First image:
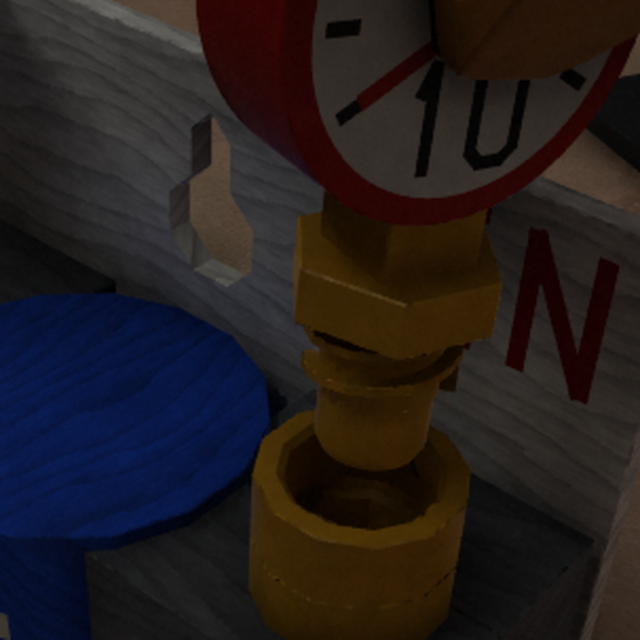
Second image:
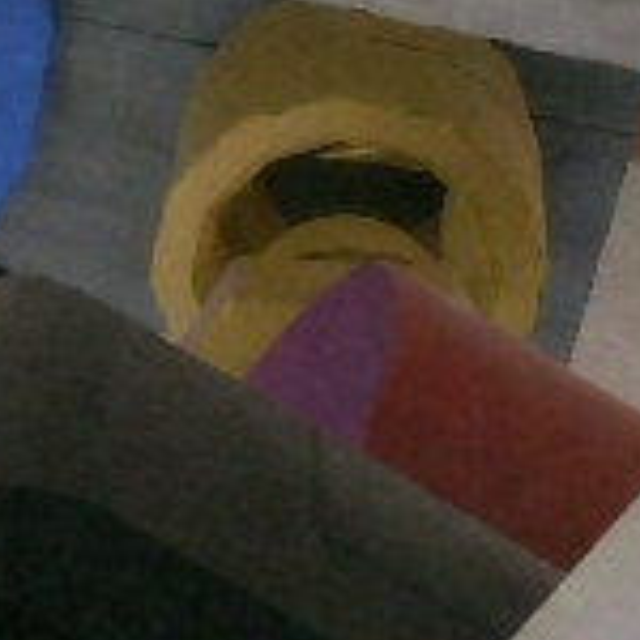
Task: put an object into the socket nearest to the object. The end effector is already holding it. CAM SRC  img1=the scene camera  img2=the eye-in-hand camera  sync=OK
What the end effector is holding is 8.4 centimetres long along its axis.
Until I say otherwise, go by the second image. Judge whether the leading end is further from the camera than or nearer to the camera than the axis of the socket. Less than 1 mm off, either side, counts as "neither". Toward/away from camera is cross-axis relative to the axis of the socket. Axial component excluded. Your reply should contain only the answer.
neither
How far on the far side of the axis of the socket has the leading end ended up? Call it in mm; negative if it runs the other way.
-0.5
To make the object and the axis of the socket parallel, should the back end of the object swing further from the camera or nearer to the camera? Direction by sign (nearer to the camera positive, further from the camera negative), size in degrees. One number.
-5
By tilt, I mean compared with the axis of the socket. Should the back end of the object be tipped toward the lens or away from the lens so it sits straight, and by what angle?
Away from the lens, 5°
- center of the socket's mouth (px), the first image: (362, 470)
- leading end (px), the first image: (368, 442)
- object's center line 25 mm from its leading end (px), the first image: (393, 277)
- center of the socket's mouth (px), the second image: (345, 277)
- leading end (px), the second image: (346, 300)
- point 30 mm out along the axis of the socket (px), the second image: (330, 490)
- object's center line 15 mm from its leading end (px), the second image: (340, 386)
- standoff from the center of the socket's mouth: 4.7 mm
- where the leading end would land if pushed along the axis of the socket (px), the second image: (348, 271)
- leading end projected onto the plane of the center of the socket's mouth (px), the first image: (365, 468)
